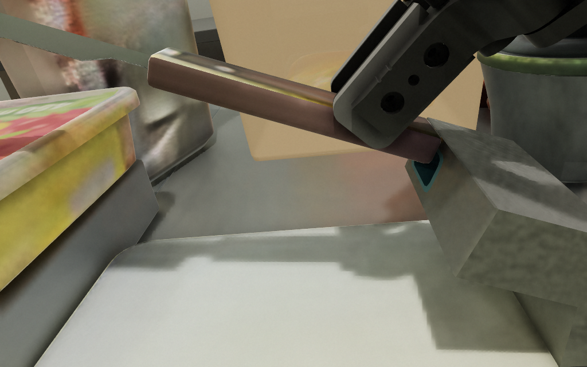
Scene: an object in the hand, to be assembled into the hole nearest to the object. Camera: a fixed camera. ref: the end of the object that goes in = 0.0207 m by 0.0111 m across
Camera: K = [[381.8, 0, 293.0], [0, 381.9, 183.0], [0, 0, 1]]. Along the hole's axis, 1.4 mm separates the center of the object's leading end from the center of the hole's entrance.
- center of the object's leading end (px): (430, 141)
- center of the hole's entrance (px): (425, 160)
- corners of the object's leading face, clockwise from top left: (429, 118), (445, 139), (431, 166), (418, 143)
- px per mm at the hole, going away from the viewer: 1.1
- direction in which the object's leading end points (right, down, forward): [0.96, 0.25, 0.08]
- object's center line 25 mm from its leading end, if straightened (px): (363, 123)
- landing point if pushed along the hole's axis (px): (434, 142)
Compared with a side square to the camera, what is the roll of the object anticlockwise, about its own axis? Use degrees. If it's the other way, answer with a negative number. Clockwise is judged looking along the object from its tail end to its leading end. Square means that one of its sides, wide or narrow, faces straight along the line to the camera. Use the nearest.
-16.9
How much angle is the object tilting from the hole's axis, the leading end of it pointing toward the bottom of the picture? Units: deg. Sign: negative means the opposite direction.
0.4
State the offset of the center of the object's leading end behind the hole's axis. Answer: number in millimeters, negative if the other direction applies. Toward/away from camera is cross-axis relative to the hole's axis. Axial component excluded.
-2.3
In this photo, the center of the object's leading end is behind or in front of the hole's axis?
in front
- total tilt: 0.4 deg
